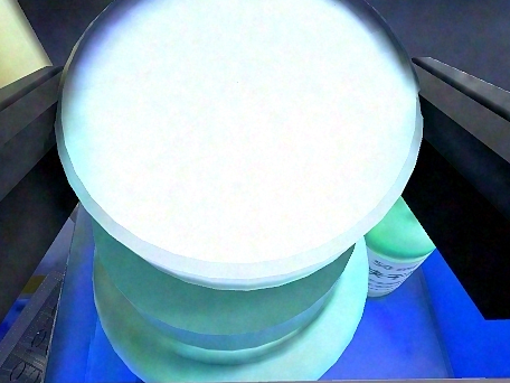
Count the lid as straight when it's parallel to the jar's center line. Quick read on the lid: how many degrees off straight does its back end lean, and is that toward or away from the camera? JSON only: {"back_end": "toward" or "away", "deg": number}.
{"back_end": "toward", "deg": 10}
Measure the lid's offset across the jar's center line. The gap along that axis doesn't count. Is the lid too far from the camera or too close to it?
Too far from the camera, by 9 mm.
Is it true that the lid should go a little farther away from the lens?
No
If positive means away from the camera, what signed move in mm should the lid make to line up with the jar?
-9 mm
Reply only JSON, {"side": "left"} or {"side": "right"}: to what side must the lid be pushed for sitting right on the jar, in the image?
{"side": "left"}
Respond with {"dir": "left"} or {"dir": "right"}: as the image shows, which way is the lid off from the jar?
{"dir": "right"}
